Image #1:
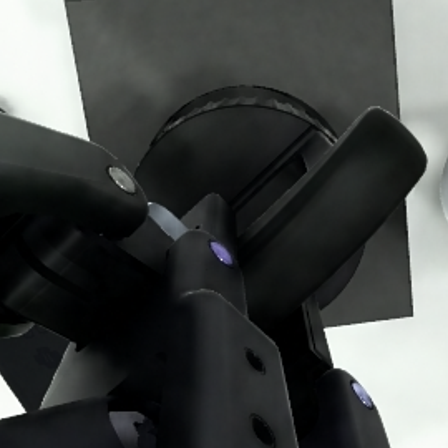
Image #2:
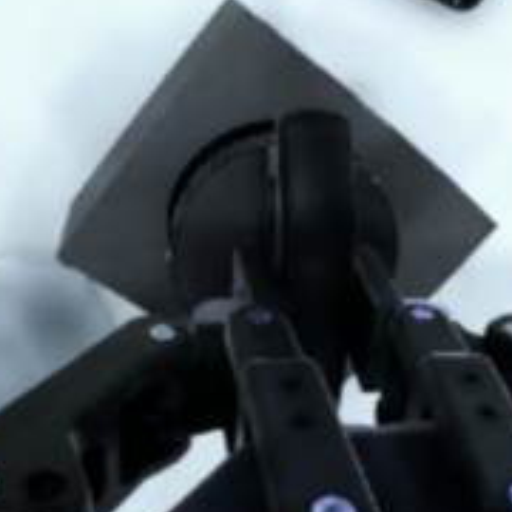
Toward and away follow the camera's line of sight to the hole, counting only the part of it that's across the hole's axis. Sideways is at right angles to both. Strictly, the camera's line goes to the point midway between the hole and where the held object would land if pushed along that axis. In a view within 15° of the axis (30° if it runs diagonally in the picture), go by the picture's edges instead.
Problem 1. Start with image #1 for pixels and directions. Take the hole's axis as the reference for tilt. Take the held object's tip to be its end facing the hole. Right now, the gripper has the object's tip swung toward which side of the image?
Right
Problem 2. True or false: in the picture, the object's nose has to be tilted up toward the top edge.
False
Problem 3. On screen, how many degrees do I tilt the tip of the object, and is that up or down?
6.7°, down
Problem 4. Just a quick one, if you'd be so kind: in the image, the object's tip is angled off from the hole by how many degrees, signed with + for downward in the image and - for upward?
-6.7°
